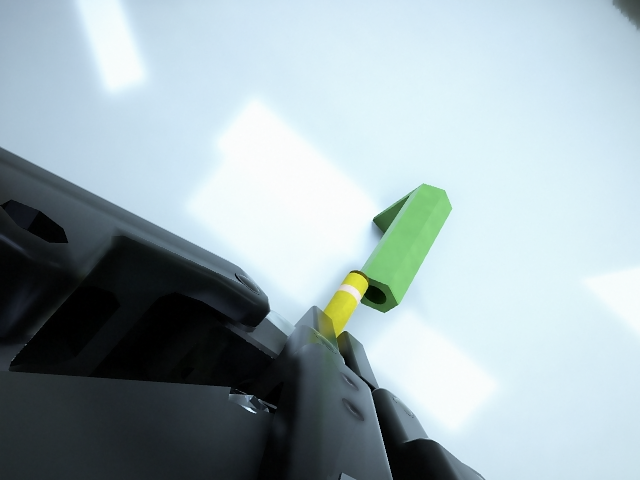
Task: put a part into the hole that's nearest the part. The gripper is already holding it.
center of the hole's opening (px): (374, 294)
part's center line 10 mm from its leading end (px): (346, 298)
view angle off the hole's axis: 54°
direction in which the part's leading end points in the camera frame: [0.46, -0.59, 0.66]
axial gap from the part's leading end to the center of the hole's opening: 2 mm
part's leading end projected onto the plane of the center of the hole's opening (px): (362, 273)
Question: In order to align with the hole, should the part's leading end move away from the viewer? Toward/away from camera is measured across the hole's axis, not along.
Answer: yes
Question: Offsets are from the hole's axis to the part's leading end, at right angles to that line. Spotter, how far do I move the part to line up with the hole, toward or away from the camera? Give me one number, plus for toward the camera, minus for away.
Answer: -7 mm
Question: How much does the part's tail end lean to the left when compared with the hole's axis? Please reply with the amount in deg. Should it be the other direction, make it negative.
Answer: -1
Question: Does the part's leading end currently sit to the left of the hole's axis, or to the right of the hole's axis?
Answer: left
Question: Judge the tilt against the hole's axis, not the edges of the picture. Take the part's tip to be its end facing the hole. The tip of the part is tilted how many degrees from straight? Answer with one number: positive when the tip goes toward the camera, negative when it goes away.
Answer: -4°
